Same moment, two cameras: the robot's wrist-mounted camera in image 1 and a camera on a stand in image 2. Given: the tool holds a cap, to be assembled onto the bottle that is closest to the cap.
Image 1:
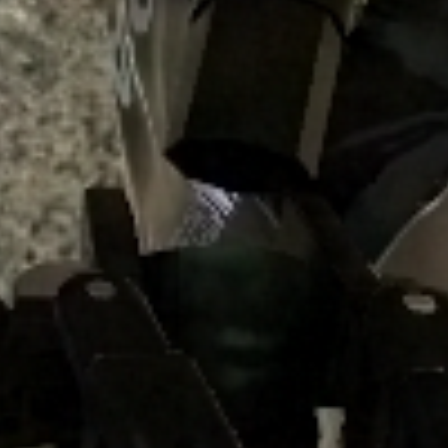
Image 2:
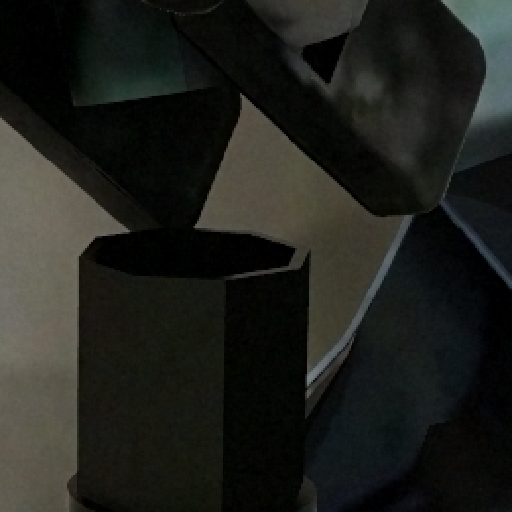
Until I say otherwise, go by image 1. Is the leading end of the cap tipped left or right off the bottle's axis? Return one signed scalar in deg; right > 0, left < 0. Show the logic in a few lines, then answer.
Leading end at (213, 272)
20 mm back along its center line: (216, 392)
If it were straight, that would be at (187, 388)
The difference has a component of 29.5 px right
At about 6.41 px/mm, that's 29.5 / 6.41 = 4.6 mm
Its back end leans asin(4.6 / 20) = 13° that way, so its leading end points left
=> -13

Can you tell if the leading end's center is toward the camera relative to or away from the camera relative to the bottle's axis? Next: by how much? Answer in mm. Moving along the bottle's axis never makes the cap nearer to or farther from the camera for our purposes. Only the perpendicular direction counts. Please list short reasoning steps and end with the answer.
Image 1: leading end at (213, 272), bottle at (236, 167)
Image 2: leading end at (215, 80), bottle at (196, 252)
Let g be the gap along the axis, d the offset away from image 1's camera, and s the offset to the right in image 1
s ≈ 0.1 mm
In image 1 it looks 18.0 mm out along the axis: 0.92 g + 0.38 d = 18.0
In image 2 it looks 1.7 mm across the axis (right is positive): 0.55 d - 0.84 s = 1.7
Solving: g = 18.2 mm, d = 3.2 mm
=> Away, 3.2 mm
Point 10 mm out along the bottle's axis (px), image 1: (224, 221)
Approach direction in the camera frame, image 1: [0.27, -0.92, 0.27]
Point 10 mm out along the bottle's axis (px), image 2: (197, 160)
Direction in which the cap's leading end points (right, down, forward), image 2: [0.18, 0.97, 0.14]
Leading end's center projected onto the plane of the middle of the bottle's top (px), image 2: (212, 246)
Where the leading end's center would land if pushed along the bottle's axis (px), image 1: (235, 174)

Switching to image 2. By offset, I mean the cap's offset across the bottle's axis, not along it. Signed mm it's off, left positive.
-1.7 mm
